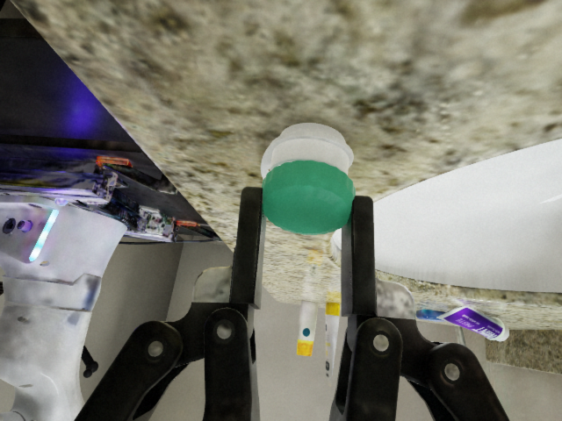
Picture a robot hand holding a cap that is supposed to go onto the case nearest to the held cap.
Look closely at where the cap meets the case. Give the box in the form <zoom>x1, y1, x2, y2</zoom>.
<zoom>230, 100, 390, 260</zoom>
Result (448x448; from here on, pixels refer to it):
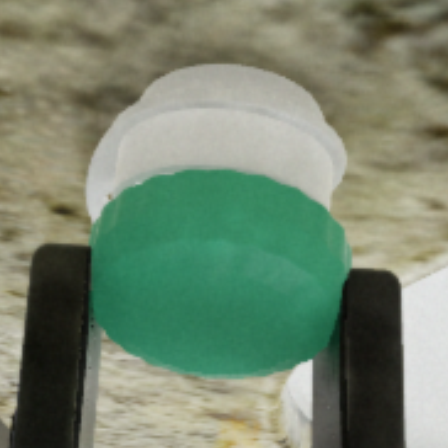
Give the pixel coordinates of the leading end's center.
[218, 256]
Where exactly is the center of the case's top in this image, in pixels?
[218, 216]
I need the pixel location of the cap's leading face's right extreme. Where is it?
[350, 270]
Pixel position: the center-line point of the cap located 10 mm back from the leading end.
[211, 324]
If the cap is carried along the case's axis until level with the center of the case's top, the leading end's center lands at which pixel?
[223, 216]
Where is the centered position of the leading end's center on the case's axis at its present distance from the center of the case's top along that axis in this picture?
[213, 256]
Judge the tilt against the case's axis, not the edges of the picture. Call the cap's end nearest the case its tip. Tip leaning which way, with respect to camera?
Away from the camera.
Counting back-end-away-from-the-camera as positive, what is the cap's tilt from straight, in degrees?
-15 degrees
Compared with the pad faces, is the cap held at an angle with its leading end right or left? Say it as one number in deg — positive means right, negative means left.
3
